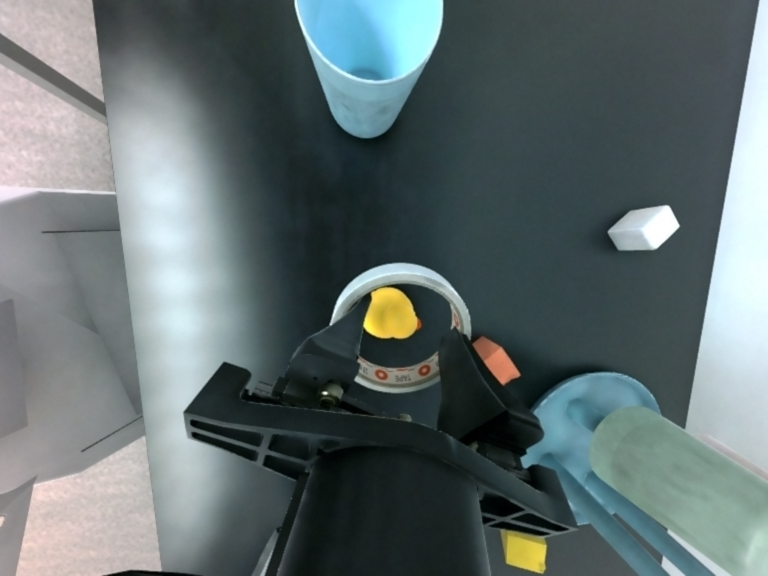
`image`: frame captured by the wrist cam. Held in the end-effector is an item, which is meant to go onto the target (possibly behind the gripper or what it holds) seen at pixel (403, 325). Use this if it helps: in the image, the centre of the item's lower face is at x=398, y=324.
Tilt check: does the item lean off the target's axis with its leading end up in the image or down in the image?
up
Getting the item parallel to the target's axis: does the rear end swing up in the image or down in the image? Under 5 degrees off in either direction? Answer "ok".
up
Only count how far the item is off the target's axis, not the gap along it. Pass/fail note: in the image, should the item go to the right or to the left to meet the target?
To the right
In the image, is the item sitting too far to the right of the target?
No
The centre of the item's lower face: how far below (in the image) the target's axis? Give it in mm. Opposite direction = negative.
-5
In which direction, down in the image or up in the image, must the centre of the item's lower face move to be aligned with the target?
down
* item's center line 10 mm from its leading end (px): x=399, y=332
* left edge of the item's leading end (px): x=333, y=324
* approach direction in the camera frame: [-0.13, -0.12, 0.98]
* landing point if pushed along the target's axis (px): x=393, y=318
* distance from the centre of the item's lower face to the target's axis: 9 mm
